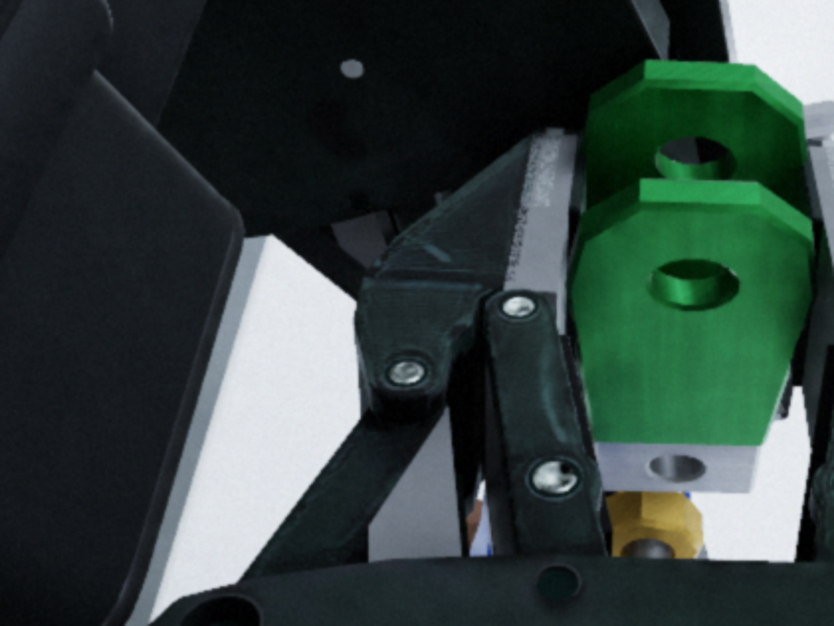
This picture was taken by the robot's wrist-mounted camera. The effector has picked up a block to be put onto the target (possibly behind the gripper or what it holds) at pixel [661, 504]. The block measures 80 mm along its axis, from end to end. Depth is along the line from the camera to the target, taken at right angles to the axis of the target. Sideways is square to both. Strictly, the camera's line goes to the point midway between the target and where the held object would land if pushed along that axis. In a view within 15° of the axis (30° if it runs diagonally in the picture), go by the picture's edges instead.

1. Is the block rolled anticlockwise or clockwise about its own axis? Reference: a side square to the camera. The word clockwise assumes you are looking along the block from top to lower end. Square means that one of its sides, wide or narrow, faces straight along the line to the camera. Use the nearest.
anticlockwise

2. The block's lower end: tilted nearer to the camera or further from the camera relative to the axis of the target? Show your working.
Lower end at (674,438)
50 mm back along its center line: (688,268)
If it were straight, that would be at (774,231)
The difference has a component of 59.9 px nearer to the camera
At about 4.7 px/mm, that's 59.9 / 4.7 = 12.7 mm
Its top leans asin(12.7 / 50) = 15° that way, so its lower end points further from the camera
Final answer: further

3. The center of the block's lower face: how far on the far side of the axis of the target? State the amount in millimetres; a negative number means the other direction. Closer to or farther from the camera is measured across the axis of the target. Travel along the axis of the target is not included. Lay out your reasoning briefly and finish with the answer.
Lower end at (674,438), target at (661,504)
Gap along the axis ≈ 15.7 mm
Pushed straight on, it lands at (648,492)
Its miss has a component of 4.4 px further from the camera
Scale that way ≈ 4.8 px/mm
Offset = 4.4 / 4.8 = 0.9 mm
Final answer: +0.9

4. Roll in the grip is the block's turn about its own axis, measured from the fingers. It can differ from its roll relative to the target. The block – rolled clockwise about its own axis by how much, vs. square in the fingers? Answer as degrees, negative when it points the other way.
0

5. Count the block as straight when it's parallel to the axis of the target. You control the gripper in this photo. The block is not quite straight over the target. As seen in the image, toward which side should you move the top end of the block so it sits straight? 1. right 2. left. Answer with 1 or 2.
1

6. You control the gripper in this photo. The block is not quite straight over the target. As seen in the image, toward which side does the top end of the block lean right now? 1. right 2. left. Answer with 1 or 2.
2

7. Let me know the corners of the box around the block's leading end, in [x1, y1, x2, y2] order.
[593, 383, 753, 495]

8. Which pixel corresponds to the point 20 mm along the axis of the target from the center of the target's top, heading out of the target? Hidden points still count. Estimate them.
(696,435)

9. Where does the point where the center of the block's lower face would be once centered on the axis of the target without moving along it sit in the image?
(688,450)
